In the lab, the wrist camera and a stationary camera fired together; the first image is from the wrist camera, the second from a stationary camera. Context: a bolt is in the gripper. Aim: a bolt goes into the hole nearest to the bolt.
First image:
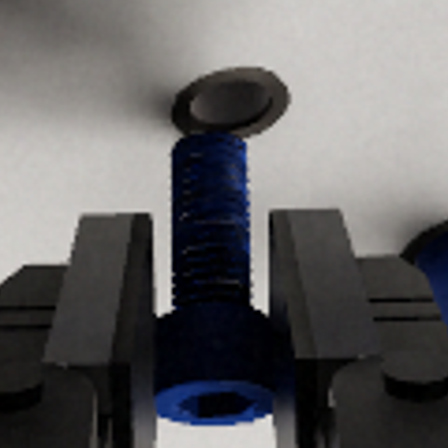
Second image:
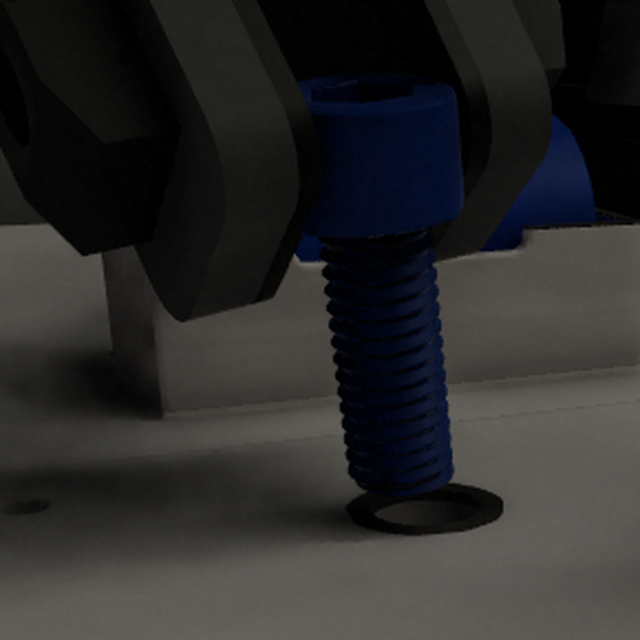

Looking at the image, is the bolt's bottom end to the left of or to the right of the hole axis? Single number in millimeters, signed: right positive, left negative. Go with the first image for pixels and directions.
-3
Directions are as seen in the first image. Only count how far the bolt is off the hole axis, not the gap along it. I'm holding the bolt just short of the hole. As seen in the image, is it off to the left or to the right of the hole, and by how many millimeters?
To the left, 3 mm
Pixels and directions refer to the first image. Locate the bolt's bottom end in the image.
[208, 147]
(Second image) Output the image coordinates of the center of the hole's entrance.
[426, 506]
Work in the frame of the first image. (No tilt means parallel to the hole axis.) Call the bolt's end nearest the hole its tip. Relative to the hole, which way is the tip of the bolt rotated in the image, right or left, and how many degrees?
Right, 8 degrees
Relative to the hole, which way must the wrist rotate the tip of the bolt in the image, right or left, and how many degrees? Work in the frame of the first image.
Left, 8 degrees
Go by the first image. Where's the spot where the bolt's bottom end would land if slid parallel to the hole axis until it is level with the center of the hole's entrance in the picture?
[203, 118]
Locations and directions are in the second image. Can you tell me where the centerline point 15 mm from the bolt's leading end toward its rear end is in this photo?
[381, 285]
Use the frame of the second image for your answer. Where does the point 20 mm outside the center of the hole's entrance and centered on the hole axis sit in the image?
[418, 254]
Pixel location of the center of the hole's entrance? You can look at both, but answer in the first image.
[231, 106]
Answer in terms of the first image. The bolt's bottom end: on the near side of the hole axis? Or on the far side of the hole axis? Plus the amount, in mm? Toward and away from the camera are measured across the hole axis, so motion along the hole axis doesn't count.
1 mm to the far side
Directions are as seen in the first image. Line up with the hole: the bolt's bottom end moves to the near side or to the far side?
near side
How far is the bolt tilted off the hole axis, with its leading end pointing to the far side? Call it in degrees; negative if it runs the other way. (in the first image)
-5
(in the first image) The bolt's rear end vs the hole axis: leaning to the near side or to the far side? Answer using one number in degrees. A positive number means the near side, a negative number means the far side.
-5
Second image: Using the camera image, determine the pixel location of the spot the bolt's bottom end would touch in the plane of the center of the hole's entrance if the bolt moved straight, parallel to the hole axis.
[403, 519]
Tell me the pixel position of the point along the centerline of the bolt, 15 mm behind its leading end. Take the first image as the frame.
[211, 277]
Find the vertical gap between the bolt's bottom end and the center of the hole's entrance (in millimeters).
4
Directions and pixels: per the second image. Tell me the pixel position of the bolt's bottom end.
[401, 473]
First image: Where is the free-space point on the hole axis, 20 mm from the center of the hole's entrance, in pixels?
[262, 267]
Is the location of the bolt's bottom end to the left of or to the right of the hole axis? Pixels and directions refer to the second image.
left
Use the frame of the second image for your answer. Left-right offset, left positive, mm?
2 mm
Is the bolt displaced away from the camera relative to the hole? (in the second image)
No
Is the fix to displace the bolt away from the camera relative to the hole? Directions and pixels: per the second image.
Yes
